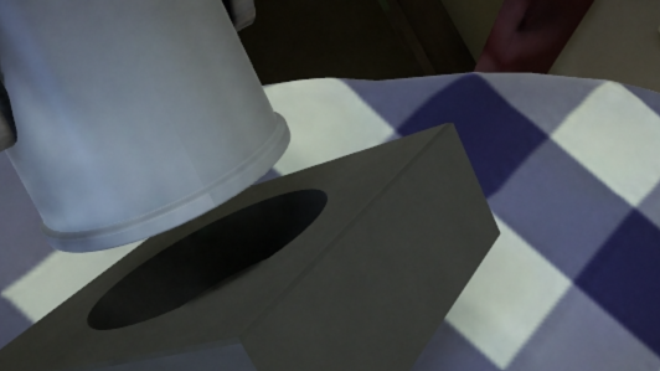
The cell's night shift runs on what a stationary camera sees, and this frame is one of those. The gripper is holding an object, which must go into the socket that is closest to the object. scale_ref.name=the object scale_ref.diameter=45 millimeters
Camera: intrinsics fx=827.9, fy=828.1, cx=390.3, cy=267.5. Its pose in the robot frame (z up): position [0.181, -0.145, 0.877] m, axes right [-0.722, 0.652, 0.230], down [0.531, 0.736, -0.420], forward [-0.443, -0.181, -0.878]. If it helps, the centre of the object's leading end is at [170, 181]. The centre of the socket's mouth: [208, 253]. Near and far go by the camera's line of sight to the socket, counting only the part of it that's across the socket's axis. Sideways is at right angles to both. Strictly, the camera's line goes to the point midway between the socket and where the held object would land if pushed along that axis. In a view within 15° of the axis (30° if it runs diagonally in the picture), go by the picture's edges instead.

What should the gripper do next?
Tilt the object's back end 2.6° left and 9.4° away from the camera, pivoting on its leading end. Shift the object 3 mm away from the camera. Then push it straight in.
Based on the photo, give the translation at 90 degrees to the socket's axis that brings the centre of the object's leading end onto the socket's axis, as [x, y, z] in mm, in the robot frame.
[-0.4, -1.7, -2.5]
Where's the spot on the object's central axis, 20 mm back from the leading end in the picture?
[115, 74]
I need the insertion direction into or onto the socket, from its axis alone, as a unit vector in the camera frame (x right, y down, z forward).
[0.42, 0.85, 0.34]
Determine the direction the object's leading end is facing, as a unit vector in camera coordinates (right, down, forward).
[0.32, 0.82, 0.47]
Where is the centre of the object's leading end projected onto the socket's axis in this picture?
[166, 181]
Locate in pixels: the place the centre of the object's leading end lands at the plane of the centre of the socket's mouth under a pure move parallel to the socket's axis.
[213, 255]
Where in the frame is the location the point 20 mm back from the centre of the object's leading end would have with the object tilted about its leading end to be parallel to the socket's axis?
[109, 75]
